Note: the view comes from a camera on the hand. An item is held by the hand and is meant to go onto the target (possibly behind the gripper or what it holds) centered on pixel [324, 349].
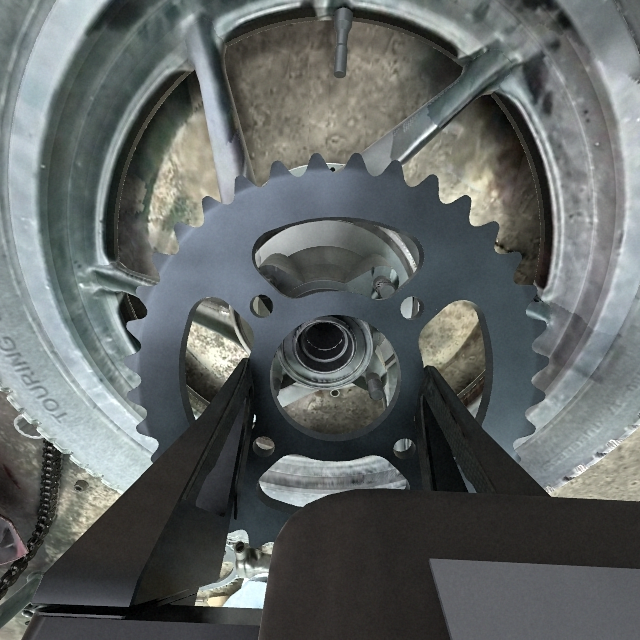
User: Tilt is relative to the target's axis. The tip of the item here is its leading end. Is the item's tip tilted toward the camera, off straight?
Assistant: No.

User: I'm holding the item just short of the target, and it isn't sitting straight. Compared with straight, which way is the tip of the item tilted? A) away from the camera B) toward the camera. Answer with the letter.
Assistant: A

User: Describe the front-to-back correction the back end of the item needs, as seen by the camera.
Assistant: Leaning away from the camera

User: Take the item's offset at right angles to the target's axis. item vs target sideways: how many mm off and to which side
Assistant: 5 mm, right
